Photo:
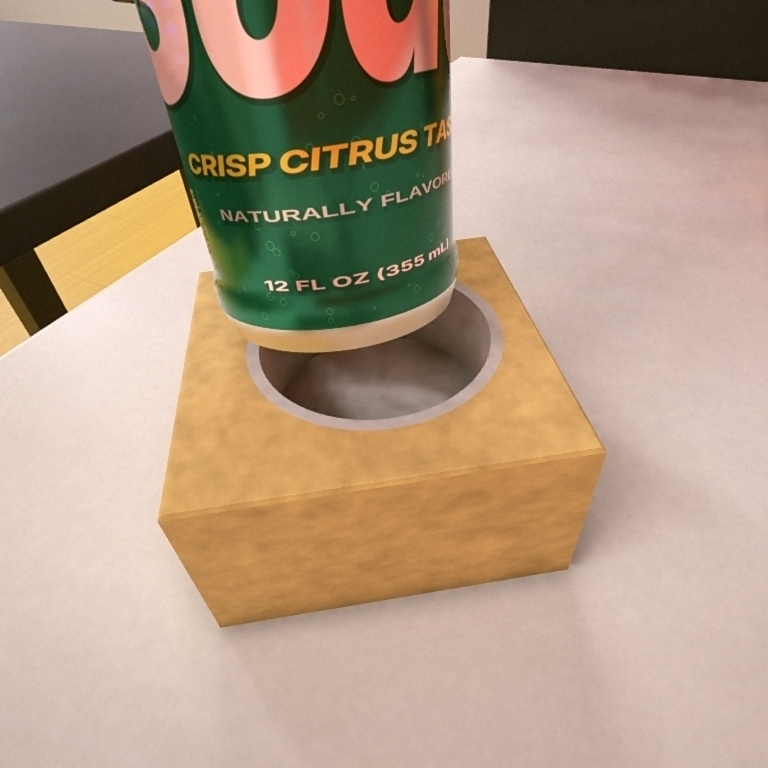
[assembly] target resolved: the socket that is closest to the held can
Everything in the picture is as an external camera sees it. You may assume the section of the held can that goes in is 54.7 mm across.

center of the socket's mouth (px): [374, 335]
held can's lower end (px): [342, 301]
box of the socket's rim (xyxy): [258, 272, 491, 419]
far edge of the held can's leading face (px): [341, 264]
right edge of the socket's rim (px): [487, 323]
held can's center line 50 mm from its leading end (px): [304, 56]
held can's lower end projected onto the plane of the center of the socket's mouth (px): [346, 329]
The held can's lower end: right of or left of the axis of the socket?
left
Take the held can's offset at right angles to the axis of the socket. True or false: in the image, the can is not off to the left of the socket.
False
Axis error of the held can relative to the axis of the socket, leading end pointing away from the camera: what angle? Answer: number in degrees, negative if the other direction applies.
-12
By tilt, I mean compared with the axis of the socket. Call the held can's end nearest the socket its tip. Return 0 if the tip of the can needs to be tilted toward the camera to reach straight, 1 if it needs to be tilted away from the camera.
1
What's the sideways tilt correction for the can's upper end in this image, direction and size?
Right, 2°
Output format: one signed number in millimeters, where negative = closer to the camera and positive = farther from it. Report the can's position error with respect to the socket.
3.5
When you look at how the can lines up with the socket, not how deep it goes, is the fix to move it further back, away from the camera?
No
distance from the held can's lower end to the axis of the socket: 7.5 mm
